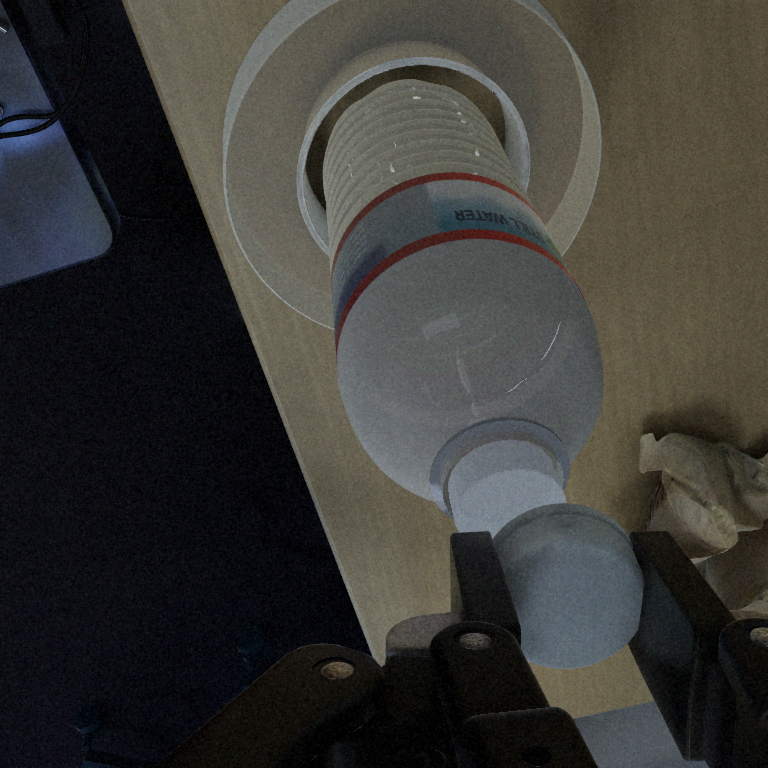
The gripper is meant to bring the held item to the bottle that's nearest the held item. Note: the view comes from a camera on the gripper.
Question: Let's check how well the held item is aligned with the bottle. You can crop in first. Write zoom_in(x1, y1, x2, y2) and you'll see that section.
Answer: zoom_in(400, 410, 660, 670)
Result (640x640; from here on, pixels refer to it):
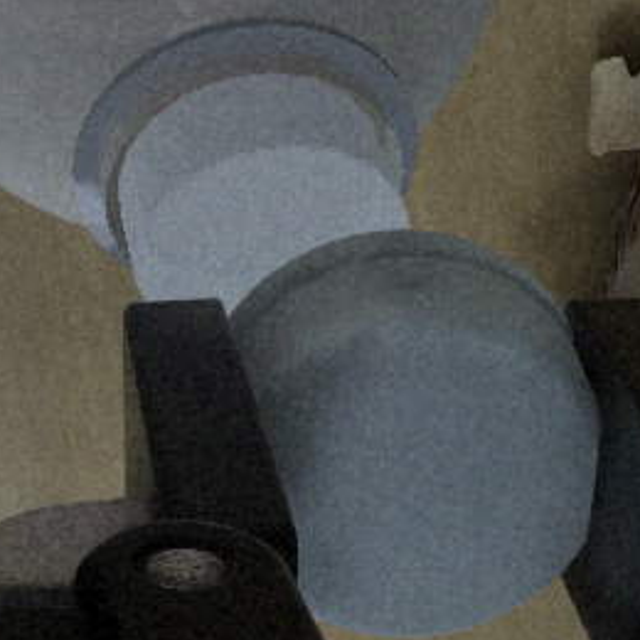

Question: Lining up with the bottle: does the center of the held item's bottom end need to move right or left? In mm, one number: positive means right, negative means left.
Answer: -5.4

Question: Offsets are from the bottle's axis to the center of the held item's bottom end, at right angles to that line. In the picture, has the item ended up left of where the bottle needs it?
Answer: No

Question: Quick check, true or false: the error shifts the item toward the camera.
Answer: False

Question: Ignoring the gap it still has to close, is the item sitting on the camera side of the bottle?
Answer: No

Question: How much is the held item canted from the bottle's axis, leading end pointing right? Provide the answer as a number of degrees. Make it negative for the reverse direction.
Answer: 1

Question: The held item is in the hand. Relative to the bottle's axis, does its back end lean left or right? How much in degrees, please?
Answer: Left, 1°

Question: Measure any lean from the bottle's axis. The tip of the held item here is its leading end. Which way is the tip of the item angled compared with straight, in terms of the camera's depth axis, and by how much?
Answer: Away from the camera, 14°

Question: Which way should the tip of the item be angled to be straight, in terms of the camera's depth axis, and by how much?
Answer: Toward the camera, 14°
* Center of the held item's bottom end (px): (390,395)
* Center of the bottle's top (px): (272,253)
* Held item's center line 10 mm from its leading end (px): (414,474)
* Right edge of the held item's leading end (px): (576,344)
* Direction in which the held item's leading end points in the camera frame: [0.00, -0.36, 0.93]
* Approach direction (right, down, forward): [-0.08, -0.56, 0.82]
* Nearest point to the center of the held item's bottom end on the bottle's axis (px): (314,400)
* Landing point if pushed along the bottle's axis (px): (342,249)
